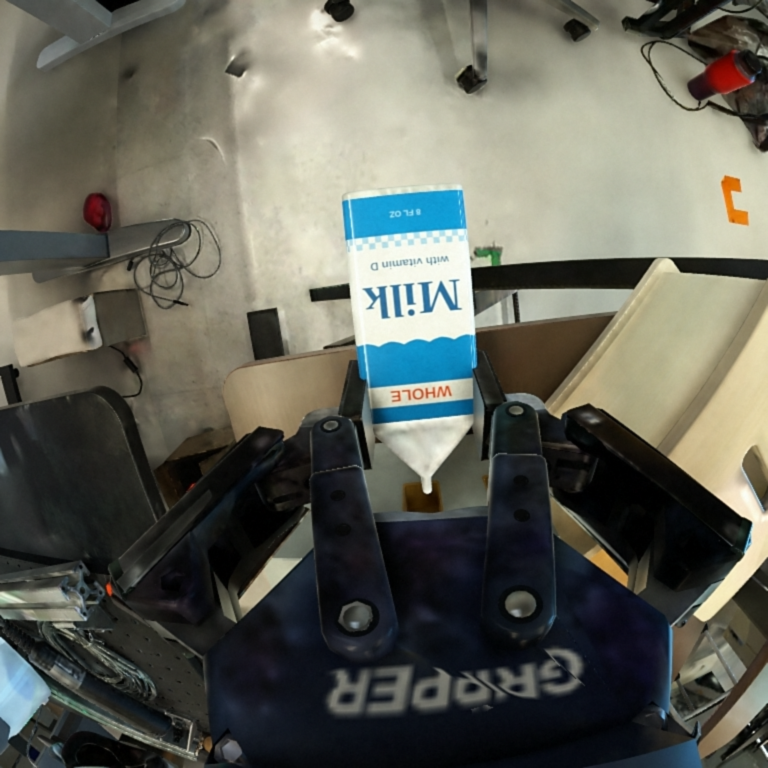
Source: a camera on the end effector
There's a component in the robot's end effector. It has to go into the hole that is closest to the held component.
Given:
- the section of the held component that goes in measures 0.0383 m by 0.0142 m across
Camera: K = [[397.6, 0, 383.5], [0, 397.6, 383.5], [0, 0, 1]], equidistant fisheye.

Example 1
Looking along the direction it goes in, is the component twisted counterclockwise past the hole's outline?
Yes.

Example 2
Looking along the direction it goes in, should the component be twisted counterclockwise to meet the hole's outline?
No.

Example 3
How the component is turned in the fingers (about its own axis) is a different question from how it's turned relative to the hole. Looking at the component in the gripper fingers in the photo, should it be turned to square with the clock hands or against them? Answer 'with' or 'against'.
with

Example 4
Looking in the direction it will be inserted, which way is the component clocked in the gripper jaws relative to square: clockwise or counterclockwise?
Counterclockwise

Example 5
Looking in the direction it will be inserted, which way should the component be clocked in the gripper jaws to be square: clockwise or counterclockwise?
Clockwise

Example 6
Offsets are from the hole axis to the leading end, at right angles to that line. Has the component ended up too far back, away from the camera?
No

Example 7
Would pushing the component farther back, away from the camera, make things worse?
No

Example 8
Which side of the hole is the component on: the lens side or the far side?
the lens side

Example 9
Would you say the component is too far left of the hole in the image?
No

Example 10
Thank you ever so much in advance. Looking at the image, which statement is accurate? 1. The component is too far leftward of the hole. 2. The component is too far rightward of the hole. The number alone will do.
2

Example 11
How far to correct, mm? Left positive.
1.8 mm
